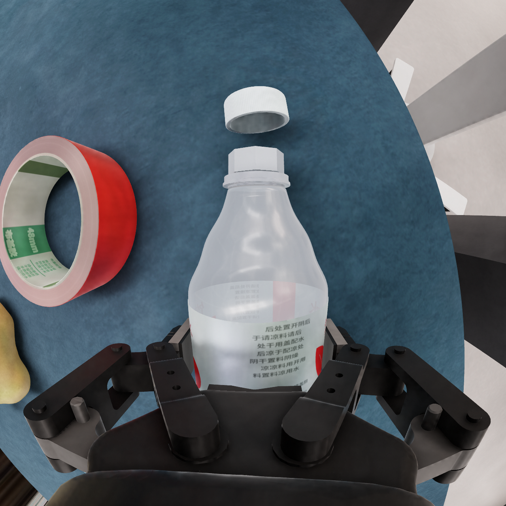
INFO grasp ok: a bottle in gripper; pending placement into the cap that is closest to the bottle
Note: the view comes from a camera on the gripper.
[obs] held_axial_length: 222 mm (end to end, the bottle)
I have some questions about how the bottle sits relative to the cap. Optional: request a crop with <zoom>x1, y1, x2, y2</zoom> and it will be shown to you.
<zoom>140, 60, 410, 330</zoom>
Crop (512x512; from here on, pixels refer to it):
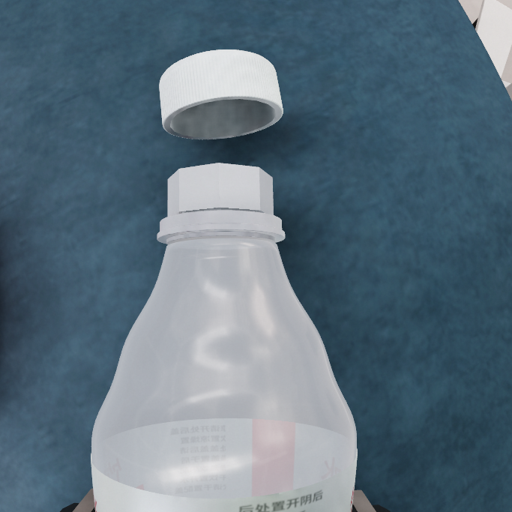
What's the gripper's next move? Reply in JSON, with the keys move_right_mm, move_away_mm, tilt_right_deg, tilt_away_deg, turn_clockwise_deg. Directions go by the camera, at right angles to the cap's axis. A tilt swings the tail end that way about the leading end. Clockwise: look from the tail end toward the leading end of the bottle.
{"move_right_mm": 2.7, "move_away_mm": 1.9, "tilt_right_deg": 6, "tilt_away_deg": 1, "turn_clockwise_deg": 0}
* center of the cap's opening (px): [223, 119]
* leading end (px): [220, 177]
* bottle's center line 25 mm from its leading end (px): [221, 274]
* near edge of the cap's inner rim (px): [221, 100]
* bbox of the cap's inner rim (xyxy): [170, 99, 275, 137]
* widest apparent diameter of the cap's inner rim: 106 px
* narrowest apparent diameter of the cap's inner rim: 36 px
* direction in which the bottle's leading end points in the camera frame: [-0.01, -0.99, -0.12]
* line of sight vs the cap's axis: 69.4°
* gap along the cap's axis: 16 mm
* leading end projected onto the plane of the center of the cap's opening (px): [212, 118]
